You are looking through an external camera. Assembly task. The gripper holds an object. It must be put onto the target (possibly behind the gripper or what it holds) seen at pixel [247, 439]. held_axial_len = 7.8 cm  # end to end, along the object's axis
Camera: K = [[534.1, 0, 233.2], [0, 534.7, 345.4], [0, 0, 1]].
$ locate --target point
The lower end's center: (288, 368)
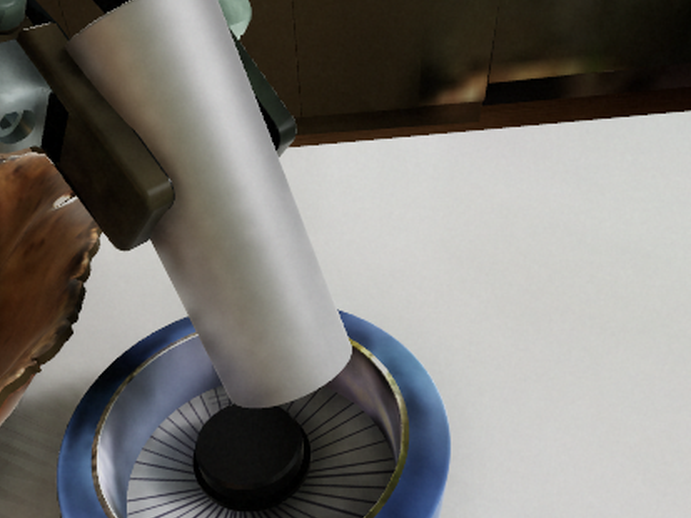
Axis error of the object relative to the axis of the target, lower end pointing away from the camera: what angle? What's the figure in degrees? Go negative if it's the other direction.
-20.7
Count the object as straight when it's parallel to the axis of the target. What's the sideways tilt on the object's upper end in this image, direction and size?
Left, 12.9°
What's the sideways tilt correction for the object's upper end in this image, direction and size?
Right, 12.9°
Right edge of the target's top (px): (301, 429)
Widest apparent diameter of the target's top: 108 px
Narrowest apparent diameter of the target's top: 87 px
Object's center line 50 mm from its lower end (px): (198, 167)
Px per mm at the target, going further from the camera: 3.0
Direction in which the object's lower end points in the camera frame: [0.40, 0.84, 0.35]
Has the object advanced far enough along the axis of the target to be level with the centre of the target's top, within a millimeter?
No
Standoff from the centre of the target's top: 25 mm
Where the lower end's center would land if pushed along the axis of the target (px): (297, 432)
